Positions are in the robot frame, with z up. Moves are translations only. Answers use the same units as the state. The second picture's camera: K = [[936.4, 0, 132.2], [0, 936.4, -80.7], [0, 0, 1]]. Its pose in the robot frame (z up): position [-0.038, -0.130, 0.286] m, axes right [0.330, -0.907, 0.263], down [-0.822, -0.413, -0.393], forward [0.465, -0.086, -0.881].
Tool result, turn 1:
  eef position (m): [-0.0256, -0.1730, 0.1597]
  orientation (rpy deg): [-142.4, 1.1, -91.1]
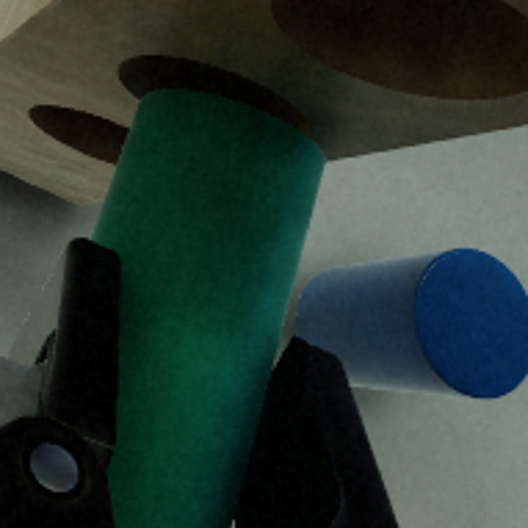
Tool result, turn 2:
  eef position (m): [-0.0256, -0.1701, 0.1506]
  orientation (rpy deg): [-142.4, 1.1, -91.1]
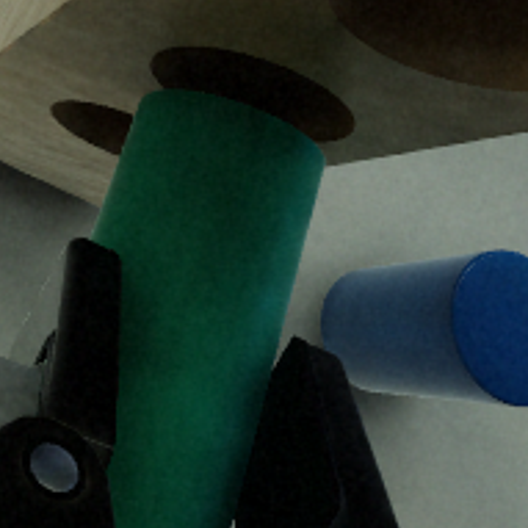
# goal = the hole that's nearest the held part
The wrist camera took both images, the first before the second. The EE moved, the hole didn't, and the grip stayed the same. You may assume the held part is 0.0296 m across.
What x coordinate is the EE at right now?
-0.0256
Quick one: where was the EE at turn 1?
[-0.0256, -0.1730, 0.1597]
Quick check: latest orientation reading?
[-142.4, 1.1, -91.1]
